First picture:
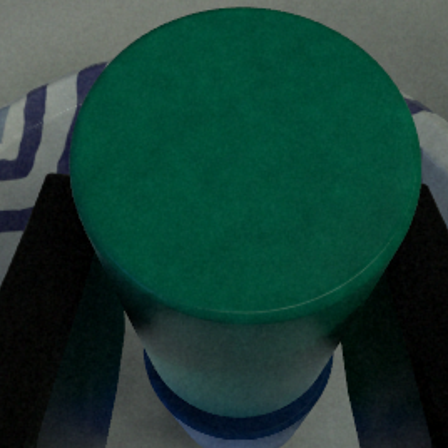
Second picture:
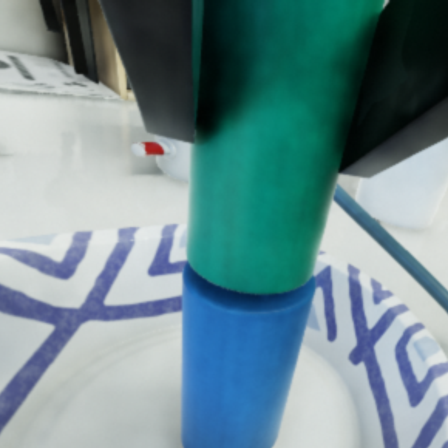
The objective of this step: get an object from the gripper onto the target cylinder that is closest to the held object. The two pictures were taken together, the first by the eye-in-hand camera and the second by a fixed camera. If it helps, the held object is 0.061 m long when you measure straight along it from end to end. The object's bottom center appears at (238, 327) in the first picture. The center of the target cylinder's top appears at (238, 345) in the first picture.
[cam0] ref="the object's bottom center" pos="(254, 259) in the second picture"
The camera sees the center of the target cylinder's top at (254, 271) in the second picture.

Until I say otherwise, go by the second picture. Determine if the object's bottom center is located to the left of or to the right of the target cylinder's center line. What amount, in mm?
Left, 0.4 mm
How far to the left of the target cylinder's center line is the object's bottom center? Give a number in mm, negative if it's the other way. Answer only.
0.4
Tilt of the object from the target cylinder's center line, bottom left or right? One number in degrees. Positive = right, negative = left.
-1
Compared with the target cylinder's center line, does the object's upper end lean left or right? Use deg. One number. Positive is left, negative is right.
-1
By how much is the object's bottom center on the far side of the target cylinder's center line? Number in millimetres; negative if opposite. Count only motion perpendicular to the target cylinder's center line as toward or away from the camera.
2.6
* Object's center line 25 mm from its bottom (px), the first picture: (240, 279)
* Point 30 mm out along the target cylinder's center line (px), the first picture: (236, 292)
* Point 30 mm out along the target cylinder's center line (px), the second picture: (272, 139)
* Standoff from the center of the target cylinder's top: 1.5 mm
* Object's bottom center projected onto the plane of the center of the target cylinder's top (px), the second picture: (253, 265)
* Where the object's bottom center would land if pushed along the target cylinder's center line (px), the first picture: (238, 329)
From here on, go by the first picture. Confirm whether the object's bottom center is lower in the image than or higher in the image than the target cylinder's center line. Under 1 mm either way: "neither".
Higher
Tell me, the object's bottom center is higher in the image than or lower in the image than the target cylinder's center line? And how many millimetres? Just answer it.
Higher, 2.6 mm
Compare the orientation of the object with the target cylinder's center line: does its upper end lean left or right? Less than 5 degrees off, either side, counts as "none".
none
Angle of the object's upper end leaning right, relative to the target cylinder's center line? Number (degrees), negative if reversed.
1
